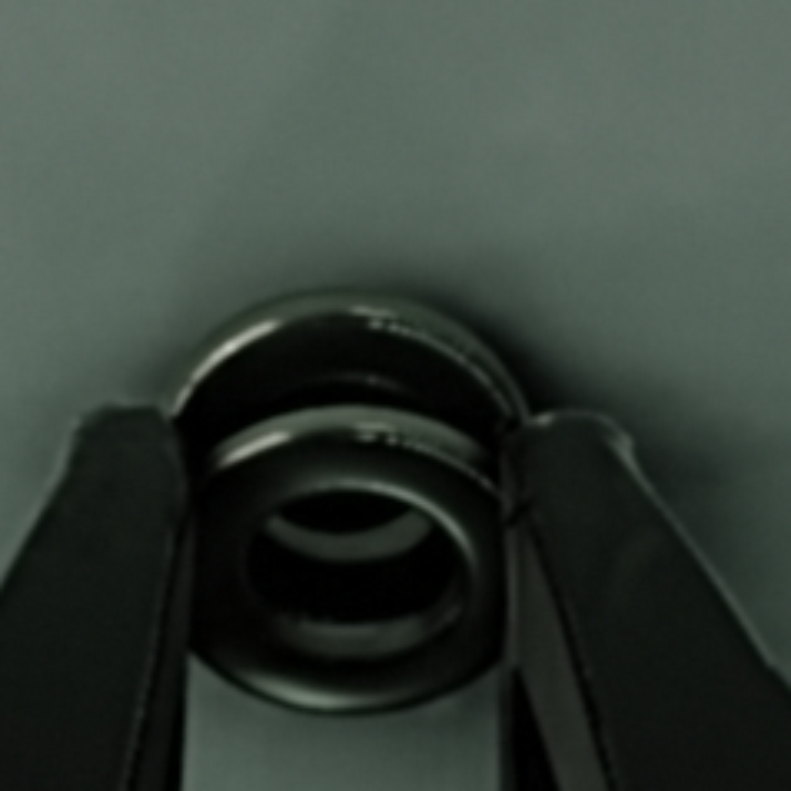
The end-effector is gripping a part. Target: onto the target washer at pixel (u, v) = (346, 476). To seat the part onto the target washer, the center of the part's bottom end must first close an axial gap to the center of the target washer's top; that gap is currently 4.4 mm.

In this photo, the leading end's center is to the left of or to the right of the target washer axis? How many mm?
0 mm
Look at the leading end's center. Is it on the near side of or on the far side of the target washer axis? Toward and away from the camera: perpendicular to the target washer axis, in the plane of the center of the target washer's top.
Far side
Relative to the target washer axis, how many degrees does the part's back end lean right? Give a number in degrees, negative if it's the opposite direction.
-0.4
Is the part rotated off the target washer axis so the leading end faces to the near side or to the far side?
Near side
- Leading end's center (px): [350, 555]
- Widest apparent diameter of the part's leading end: 385 px
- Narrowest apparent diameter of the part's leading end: 290 px
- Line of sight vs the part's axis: 41.0°
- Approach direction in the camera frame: [-0.02, -0.55, 0.84]
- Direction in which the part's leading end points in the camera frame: [-0.01, -0.64, 0.77]
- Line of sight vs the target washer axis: 32.6°
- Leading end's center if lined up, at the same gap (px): [346, 523]
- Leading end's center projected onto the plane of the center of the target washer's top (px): [349, 507]
